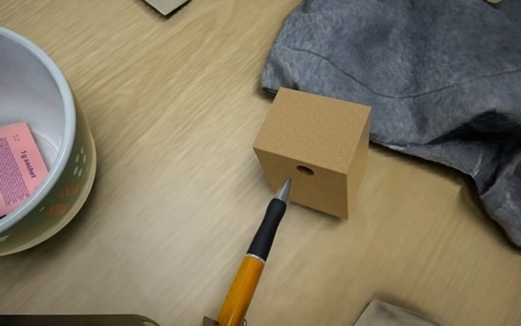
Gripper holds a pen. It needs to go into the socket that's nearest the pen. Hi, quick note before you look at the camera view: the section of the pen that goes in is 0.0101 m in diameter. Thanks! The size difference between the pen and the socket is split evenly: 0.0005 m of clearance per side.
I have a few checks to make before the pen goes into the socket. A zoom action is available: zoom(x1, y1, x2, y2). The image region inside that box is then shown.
zoom(240, 140, 340, 240)
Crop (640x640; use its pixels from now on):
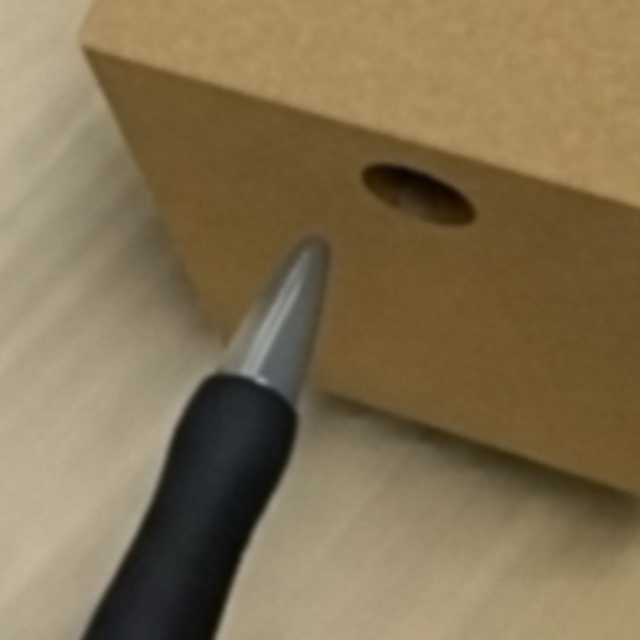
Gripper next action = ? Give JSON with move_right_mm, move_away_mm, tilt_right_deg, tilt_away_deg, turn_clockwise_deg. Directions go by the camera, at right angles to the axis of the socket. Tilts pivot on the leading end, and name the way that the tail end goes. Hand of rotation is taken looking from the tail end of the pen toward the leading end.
{"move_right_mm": 6.7, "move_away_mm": -1.7, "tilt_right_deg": 0, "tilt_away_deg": 11, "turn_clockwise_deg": 0}
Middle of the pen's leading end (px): [317, 242]
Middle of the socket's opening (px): [418, 195]
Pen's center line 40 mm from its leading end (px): [154, 629]
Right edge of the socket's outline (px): [475, 219]
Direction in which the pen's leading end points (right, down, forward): [0.37, -0.77, 0.52]
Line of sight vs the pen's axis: 59°
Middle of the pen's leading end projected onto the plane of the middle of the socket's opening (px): [346, 173]
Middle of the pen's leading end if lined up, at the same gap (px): [389, 265]
